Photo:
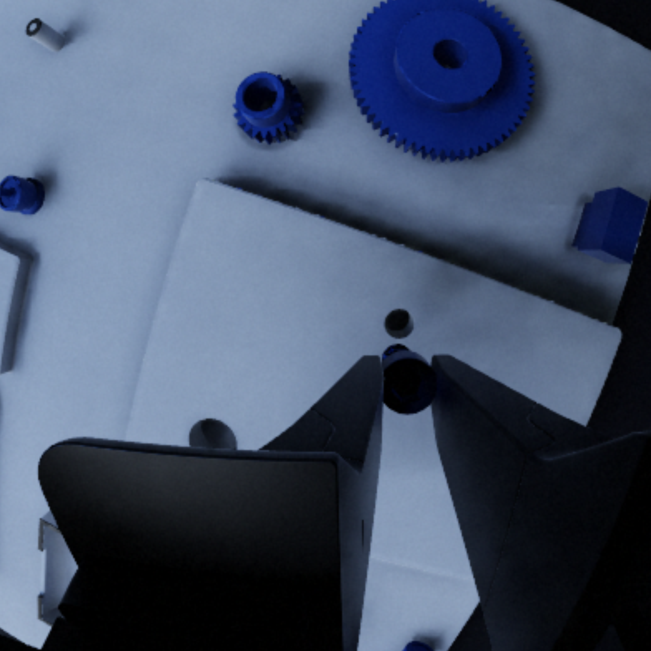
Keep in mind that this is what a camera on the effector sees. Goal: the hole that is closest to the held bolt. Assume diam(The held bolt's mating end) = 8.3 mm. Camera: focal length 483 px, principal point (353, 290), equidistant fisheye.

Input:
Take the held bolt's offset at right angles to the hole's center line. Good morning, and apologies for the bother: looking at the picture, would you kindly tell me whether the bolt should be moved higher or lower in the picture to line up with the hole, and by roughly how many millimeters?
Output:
Higher, by 7 mm
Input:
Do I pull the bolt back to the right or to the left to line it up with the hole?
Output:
right
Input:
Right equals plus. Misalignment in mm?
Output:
-2 mm
